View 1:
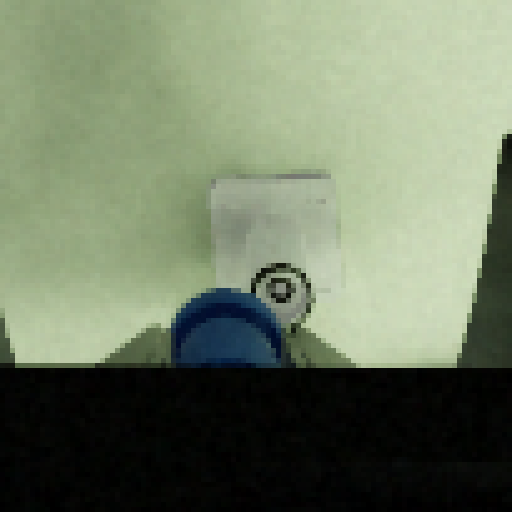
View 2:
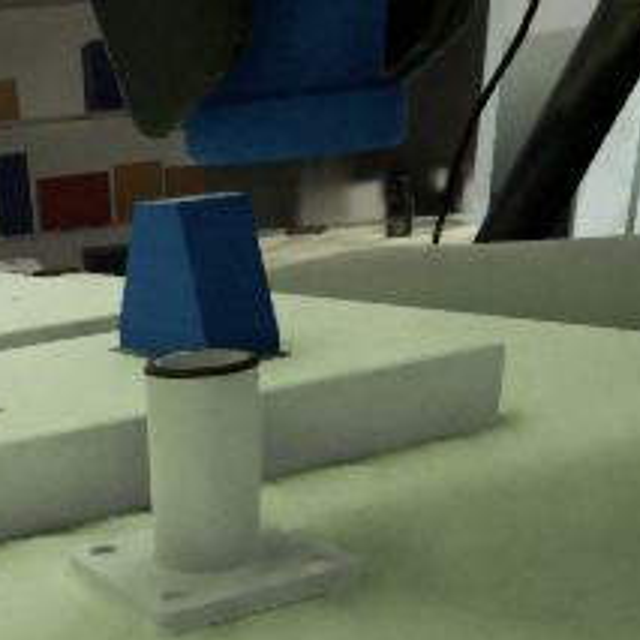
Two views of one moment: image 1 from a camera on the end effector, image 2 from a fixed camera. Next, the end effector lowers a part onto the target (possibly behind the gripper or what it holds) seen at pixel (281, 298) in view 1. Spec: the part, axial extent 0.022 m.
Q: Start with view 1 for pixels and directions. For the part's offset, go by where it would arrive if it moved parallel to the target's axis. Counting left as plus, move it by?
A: -7.2 mm
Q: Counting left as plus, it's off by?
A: 7.2 mm
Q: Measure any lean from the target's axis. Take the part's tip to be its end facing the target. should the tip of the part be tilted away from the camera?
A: no
